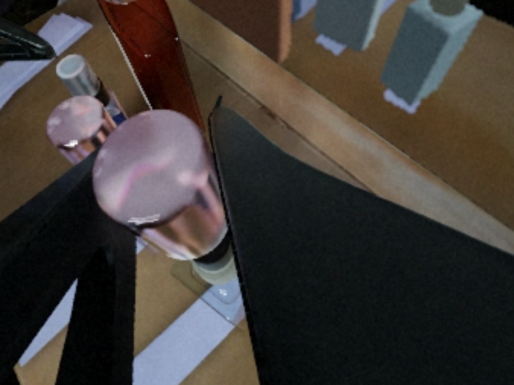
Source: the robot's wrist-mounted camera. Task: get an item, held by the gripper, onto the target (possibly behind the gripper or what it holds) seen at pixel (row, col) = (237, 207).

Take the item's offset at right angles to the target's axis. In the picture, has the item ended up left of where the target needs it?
Yes
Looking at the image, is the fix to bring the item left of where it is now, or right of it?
The fix is to bring it right.
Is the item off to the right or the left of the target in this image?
The left
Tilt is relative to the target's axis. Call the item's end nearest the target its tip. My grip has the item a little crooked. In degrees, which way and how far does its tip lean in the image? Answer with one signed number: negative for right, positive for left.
-2°
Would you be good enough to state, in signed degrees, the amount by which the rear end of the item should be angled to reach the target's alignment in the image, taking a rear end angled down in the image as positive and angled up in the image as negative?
-2°
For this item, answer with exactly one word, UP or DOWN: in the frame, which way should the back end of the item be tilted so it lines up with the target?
UP
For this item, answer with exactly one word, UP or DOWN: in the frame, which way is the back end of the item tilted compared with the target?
DOWN
